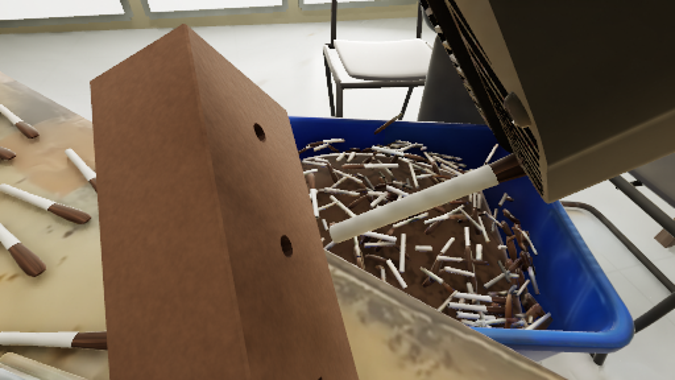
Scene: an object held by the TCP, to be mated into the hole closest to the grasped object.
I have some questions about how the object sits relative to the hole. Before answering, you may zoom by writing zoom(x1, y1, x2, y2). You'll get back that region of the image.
zoom(210, 90, 460, 340)
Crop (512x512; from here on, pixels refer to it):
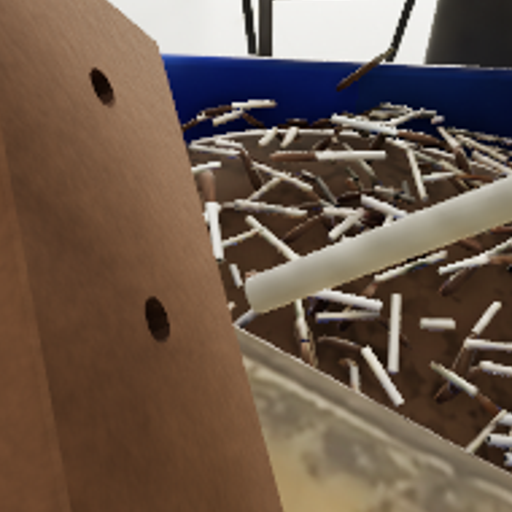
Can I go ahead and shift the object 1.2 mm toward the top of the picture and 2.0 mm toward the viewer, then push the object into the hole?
Yes. It's already straight, so go ahead.
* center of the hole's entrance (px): x=157, y=319
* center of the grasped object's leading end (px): x=252, y=296
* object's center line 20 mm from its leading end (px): x=404, y=238
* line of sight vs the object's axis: 70°
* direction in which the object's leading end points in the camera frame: [-0.88, 0.37, 0.28]
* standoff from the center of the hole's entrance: 12.3 mm
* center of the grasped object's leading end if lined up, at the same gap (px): x=244, y=288
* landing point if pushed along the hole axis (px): x=167, y=326
